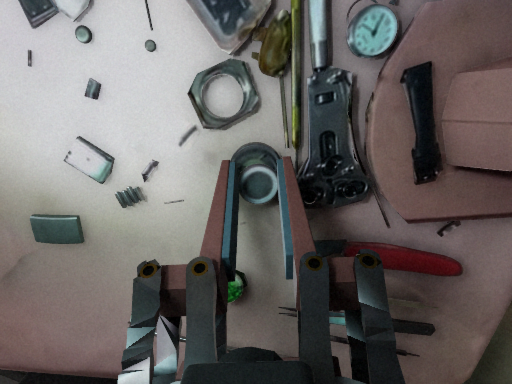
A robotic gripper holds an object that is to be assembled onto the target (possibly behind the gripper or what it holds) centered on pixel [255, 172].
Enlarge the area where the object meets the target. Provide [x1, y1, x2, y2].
[200, 140, 320, 260]
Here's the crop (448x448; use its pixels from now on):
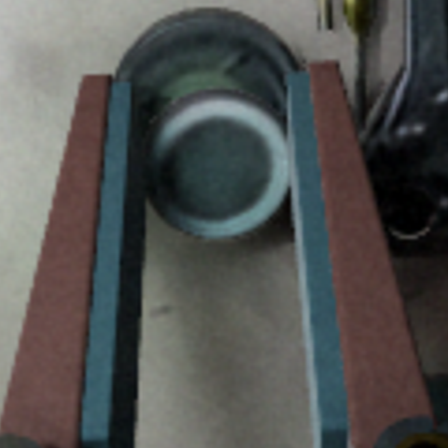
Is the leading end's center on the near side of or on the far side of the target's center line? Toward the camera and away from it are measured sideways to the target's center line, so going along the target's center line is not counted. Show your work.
Leading end at (218,163), target at (207,120)
Gap along the axis ≈ 6.7 mm
Pushed straight on, it lands at (218,149)
Its miss has a component of 28.9 px to the far side
Scale that way ≈ 6.07 px/mm
Offset = 28.9 / 6.07 = 4.8 mm
Answer: far side
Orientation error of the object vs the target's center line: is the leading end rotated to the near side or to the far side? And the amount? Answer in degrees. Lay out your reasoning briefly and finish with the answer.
If it were straight, the object would be seen about 19° from end-on
It's seen about 15° from end-on
Its back end leans 19 - 15 = 4° to the near side, so its leading end points to the far side
Answer: far side, 4°
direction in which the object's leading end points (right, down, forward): [0.02, -0.29, 0.96]
